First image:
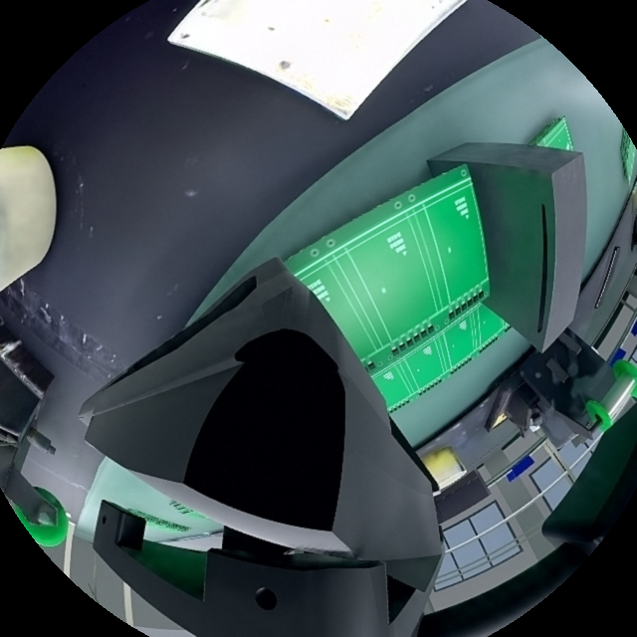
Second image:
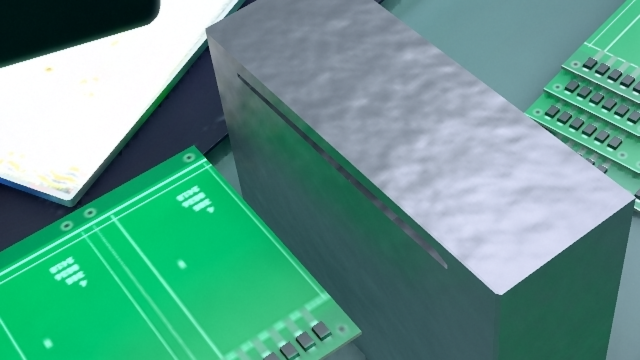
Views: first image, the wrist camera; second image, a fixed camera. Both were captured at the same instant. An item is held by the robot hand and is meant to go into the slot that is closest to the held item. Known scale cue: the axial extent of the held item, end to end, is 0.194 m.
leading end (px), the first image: [483, 238]
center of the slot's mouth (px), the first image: [544, 280]
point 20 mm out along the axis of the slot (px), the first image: [521, 301]
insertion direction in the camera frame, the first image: [0.84, -0.53, -0.12]
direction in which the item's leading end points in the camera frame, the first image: [0.85, -0.51, -0.10]
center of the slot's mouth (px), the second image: [333, 163]
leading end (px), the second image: [271, 231]
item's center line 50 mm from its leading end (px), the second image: [104, 331]
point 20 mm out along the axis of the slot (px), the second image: [264, 206]
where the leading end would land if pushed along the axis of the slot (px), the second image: [304, 210]
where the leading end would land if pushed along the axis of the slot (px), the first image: [495, 229]

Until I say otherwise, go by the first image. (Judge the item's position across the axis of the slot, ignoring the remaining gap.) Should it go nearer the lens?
Yes

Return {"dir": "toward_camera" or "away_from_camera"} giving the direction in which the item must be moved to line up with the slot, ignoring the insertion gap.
{"dir": "toward_camera"}

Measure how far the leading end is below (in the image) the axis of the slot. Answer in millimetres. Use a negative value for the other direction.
-36.3

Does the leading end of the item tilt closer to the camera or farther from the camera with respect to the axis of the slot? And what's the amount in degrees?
farther, 2°

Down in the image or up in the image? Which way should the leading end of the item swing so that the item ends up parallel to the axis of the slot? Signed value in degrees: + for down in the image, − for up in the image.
-1

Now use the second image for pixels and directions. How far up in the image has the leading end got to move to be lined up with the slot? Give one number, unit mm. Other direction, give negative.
6.2

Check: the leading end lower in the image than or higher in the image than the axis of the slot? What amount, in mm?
lower, 6.2 mm
